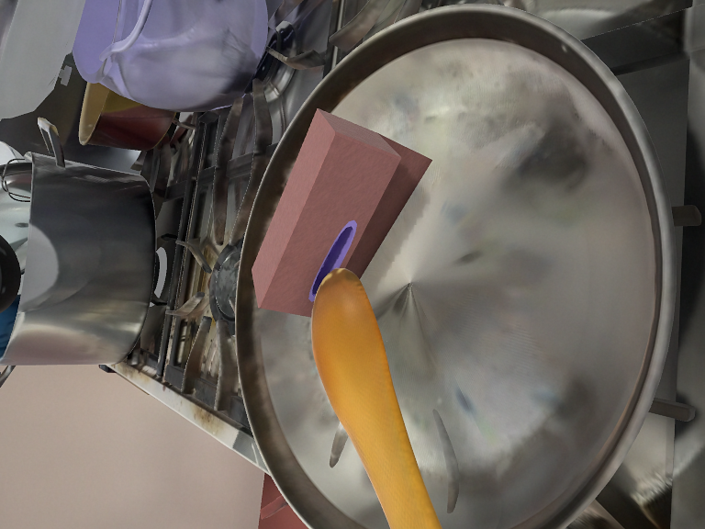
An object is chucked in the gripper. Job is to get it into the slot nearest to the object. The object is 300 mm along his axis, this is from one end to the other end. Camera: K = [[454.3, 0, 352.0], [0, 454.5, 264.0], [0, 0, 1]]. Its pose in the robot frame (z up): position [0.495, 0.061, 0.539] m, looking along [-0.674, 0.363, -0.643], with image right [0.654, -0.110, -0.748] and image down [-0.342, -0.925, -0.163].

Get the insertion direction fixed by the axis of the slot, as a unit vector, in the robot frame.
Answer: [-0.52, 0.83, -0.21]
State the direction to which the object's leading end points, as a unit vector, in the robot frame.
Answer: [-0.52, 0.83, -0.20]
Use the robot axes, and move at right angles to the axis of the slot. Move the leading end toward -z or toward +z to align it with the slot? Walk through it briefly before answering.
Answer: Move to the right ≈ 8.5 mm, along [0.69, 0.27, -0.67]
Move further from the camera ≈ -3.8 mm, along [-0.50, -0.49, -0.71]
z: 8.5 × -0.67 + -3.8 × -0.71 = -3.0 mm
Answer: -z
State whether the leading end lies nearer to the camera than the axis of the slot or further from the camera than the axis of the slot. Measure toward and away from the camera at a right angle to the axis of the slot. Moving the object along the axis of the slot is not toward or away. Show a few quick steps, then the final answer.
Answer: Leading end at [322, 285], slot at [332, 262]
Gap along the axis ≈ 8.4 mm
Pushed straight in, it lands at [318, 275]
Its miss has a component of 6.2 px further from the camera
Scale that way ≈ 1.64 px/mm
Offset = 6.2 / 1.64 = 3.8 mm
Answer: further
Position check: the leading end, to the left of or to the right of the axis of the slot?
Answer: left
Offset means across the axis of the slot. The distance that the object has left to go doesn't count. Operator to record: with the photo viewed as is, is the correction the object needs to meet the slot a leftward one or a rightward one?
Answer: Rightward
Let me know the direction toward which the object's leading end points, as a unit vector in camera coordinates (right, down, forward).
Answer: [-0.28, -0.56, 0.78]
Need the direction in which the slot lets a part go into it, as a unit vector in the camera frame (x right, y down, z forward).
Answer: [-0.28, -0.55, 0.79]
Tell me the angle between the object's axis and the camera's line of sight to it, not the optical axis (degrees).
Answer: 40
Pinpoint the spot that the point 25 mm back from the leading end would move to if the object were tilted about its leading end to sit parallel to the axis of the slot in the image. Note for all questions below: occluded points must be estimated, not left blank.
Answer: [335, 319]
